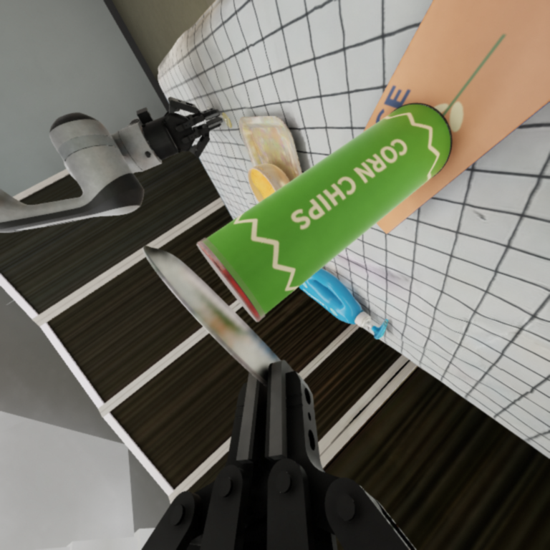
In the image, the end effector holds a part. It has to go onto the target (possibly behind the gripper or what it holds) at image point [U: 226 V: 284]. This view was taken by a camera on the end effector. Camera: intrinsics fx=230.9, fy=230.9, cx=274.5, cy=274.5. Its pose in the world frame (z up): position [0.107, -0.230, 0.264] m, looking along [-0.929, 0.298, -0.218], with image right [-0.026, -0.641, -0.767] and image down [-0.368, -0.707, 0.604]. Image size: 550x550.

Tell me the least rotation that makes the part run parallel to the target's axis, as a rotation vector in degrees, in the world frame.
[-6, 2, 0]

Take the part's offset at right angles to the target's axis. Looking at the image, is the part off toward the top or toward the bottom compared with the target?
It's off toward the bottom of the image.

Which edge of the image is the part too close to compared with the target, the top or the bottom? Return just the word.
bottom

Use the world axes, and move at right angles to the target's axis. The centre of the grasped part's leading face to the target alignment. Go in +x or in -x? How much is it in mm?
+x, 10.3 mm

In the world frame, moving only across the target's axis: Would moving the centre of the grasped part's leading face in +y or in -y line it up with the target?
+y

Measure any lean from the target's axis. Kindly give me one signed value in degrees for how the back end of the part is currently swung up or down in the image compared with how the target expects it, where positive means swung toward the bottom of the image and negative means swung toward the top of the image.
+6°

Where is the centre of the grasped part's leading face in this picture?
(232, 312)

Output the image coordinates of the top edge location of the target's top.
(196, 245)

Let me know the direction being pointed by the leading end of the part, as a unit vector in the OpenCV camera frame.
[0.69, -0.69, 0.21]

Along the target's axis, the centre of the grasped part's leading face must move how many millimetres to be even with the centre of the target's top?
8.4 mm

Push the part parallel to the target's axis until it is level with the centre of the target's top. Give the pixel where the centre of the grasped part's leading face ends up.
(242, 304)

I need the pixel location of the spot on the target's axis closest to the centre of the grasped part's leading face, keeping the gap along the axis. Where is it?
(216, 291)
